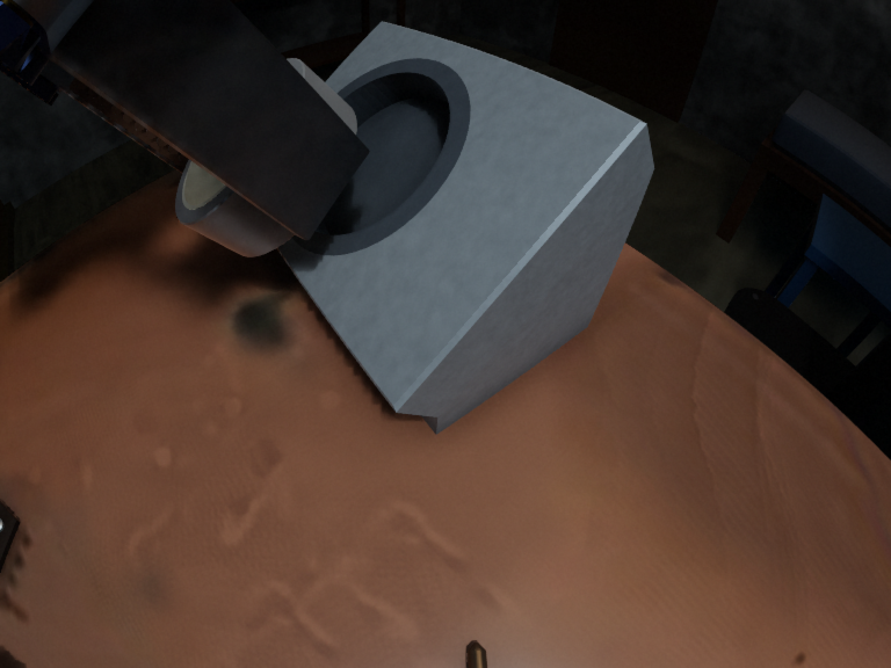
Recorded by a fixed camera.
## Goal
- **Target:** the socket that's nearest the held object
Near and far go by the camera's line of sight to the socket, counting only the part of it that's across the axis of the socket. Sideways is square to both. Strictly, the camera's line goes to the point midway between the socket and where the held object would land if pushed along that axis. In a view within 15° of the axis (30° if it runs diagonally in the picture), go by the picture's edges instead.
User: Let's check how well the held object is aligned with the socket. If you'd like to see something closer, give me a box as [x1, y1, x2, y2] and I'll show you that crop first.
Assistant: [110, 20, 480, 390]
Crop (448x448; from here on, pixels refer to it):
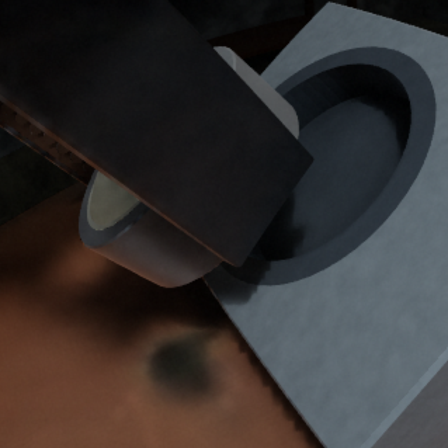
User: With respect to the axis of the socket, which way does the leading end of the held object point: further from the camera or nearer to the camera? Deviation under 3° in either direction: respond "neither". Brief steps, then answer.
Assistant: Leading end at [213, 187]
10 mm back along its center line: [178, 161]
If it were straight, that would be at [177, 164]
The difference has a component of 1.8 px further from the camera
At about 2.22 px/mm, that's 1.8 / 2.22 = 0.8 mm
Its back end leans asin(0.8 / 10) = 5° that way, so its leading end points nearer to the camera
Answer: Nearer
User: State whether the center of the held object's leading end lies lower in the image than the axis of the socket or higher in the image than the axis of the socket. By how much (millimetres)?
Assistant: Lower, 16.4 mm
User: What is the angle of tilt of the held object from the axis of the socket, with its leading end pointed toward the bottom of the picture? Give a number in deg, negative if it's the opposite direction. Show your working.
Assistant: Leading end at [213, 187]
10 mm back along its center line: [178, 161]
If it were straight, that would be at [177, 164]
The difference has a component of 2.3 px toward the top of the picture
At about 5.14 px/mm, that's 2.3 / 5.14 = 0.4 mm
Its back end leans asin(0.4 / 10) = 2° that way, so its leading end points toward the bottom of the picture
Answer: 2
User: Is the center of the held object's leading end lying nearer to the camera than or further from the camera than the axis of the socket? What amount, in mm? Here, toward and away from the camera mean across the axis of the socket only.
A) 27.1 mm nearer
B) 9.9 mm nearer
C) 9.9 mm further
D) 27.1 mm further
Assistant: C
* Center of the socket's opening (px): [306, 154]
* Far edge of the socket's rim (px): [255, 123]
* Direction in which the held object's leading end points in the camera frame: [0.49, 0.30, 0.82]
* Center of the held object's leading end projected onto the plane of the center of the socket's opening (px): [236, 201]
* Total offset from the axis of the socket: 19.2 mm
